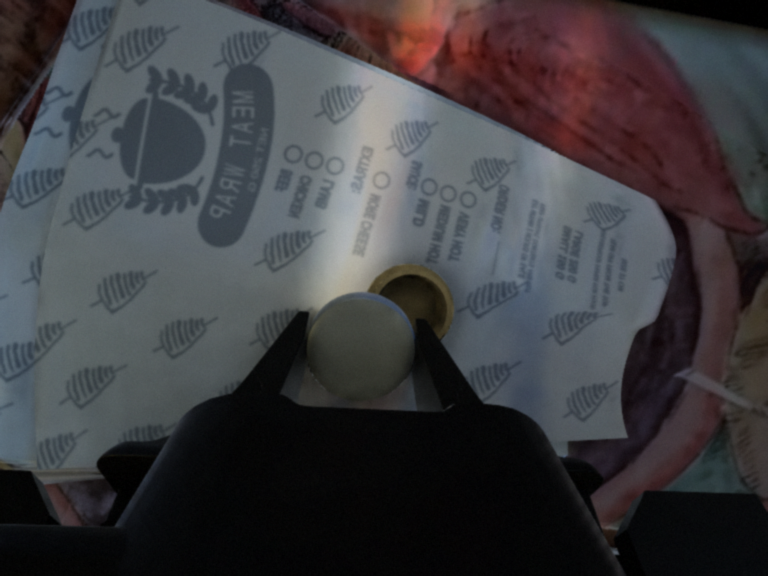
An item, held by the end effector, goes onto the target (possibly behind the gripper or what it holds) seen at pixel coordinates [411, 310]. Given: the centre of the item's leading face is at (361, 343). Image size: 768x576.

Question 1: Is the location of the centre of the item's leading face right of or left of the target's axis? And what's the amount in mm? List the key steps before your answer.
Leading end at (361, 343), target at (411, 310)
Gap along the axis ≈ 16.3 mm
Pushed straight on, it lands at (361, 336)
Its miss has a component of 49.4 px left
Scale that way ≈ 2.45 px/mm
Offset = 49.4 / 2.45 = 20.2 mm
=> Left, 20.2 mm

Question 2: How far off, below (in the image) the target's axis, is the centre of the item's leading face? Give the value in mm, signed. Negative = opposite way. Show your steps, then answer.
Leading end at (361, 343), target at (411, 310)
Gap along the axis ≈ 16.3 mm
Pushed straight on, it lands at (361, 336)
Its miss has a component of 26.0 px down in the image
Scale that way ≈ 2.44 px/mm
Offset = 26.0 / 2.44 = 10.7 mm
=> 10.7

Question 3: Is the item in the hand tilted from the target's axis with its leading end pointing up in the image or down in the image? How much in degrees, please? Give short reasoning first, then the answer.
Leading end at (361, 343)
10 mm back along its center line: (361, 353)
If it were straight, that would be at (360, 348)
The difference has a component of 5.5 px down in the image
At about 2.87 px/mm, that's 5.5 / 2.87 = 1.9 mm
Its rear end leans asin(1.9 / 10) = 11° that way, so its leading end points up in the image
=> Up, 11°

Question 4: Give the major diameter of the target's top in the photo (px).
83 px

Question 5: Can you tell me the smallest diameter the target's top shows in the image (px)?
81 px

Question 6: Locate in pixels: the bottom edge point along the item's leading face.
(361, 392)

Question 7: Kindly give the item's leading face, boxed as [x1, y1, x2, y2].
[307, 291, 413, 392]
